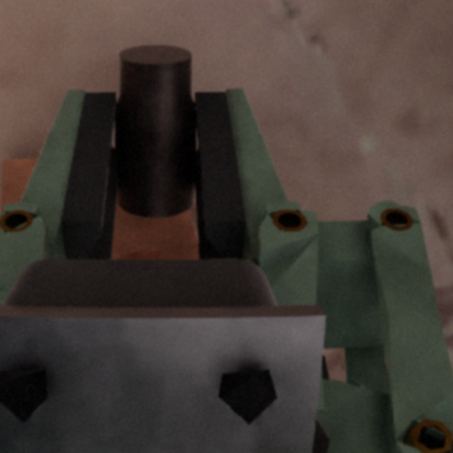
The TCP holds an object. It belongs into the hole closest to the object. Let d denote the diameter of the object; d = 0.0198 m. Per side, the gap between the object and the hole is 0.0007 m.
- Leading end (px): (155,198)
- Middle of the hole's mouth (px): (146,275)
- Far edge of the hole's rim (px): (146,250)
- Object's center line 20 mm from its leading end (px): (155,125)
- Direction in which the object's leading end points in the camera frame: [0.01, 0.89, 0.45]
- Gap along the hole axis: 29.5 mm
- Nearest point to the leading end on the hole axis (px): (147,194)

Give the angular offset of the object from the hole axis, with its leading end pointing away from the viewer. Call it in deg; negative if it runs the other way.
-11

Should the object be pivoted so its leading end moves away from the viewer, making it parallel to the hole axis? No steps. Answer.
Yes

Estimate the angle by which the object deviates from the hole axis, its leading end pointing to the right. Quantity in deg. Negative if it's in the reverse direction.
1

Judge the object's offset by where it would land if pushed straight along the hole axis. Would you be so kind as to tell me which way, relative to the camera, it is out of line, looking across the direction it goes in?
Toward the camera

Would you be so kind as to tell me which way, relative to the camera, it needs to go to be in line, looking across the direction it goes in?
Away from the camera

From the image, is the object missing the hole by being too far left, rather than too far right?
No

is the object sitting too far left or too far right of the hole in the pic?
too far right
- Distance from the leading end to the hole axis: 2.8 mm
